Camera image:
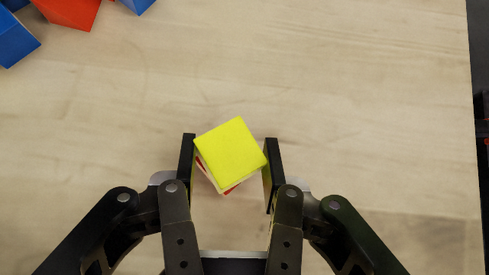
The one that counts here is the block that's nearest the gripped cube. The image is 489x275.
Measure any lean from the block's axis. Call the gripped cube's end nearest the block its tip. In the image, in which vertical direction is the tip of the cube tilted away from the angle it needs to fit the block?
Down

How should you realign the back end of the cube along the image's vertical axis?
Tilt it down

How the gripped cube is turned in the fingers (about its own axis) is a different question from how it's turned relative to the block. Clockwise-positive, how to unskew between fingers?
+32°

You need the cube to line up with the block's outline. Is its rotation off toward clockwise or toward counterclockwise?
It's off toward clockwise.

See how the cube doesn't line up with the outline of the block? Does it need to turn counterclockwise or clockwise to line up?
counterclockwise

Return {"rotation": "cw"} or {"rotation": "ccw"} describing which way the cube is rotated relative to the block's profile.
{"rotation": "cw"}
